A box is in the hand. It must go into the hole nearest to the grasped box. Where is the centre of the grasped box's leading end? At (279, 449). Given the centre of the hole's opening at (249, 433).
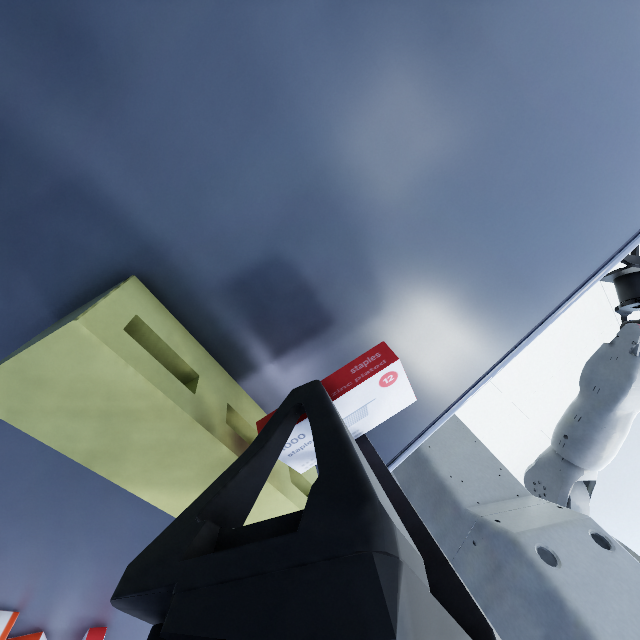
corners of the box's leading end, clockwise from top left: (255, 421), (294, 450), (301, 474), (259, 447)
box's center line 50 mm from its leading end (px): (369, 391)
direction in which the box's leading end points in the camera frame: [-0.84, 0.54, 0.00]
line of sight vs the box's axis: 70 deg
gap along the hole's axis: 12.0 mm
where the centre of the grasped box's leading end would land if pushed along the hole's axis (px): (257, 462)
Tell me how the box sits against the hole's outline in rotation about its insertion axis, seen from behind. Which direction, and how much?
Counterclockwise, 10 degrees
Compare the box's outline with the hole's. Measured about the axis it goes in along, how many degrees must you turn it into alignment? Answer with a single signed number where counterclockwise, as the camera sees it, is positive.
-10 degrees
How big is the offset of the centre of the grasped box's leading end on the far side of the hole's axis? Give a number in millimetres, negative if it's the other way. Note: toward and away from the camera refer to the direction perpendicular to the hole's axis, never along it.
-5.6
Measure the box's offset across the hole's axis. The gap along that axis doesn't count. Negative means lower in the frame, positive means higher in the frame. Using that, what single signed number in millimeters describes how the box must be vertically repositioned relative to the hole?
+13.4 mm
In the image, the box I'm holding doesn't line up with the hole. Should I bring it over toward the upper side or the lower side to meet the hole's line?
upper
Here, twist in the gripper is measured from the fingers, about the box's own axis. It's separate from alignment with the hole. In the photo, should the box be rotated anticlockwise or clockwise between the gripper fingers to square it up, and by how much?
It should be rotated 15° clockwise between the fingers.
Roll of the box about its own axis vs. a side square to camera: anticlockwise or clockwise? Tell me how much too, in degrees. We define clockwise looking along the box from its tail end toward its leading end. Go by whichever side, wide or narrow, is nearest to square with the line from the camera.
clockwise, 33 deg
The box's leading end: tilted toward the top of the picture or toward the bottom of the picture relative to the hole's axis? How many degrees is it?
down, 1 deg
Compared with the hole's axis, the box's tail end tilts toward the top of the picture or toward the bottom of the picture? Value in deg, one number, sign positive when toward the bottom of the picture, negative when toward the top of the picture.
-1
